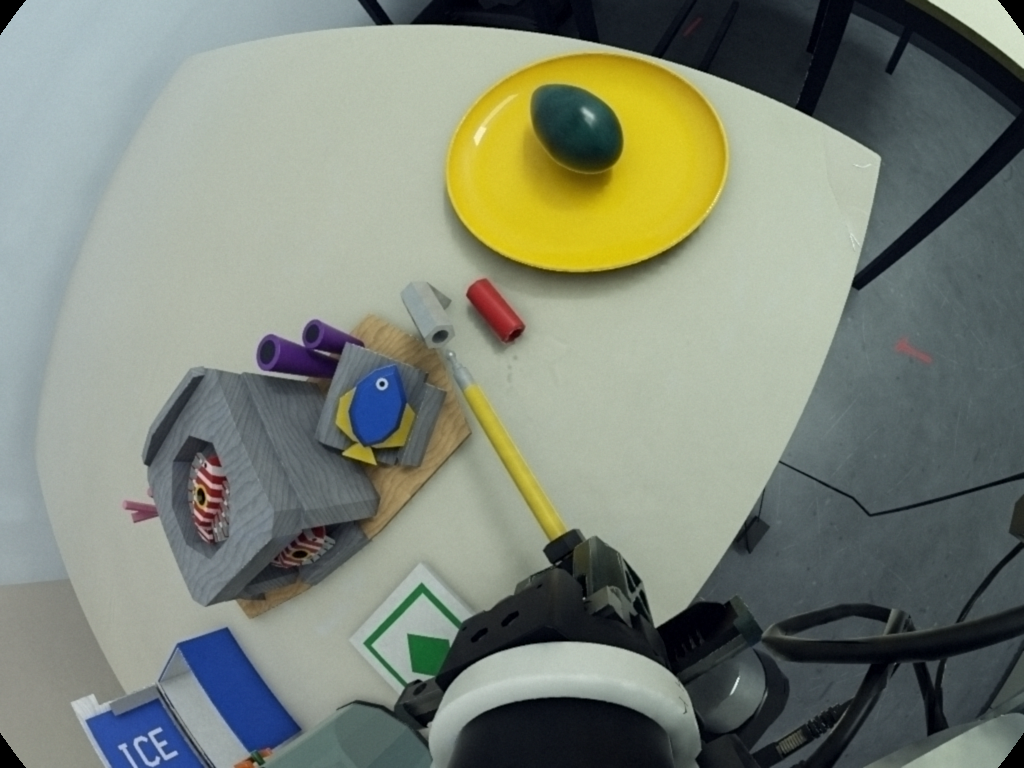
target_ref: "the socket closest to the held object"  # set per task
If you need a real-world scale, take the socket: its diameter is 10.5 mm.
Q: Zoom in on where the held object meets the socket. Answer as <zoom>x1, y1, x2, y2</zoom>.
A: <zoom>370, 300, 470, 400</zoom>
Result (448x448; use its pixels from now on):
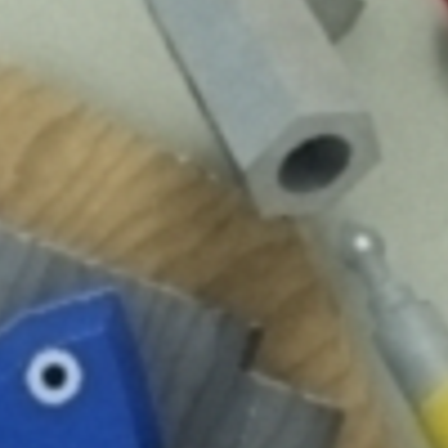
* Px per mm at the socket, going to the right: 7.8
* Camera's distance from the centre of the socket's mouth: 24.5 cm
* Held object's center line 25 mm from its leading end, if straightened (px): (433, 370)
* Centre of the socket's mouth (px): (314, 164)
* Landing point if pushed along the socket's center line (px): (317, 174)
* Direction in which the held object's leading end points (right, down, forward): [-0.49, -0.74, 0.46]
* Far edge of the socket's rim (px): (327, 186)
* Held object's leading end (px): (347, 224)
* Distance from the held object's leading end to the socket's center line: 2 mm
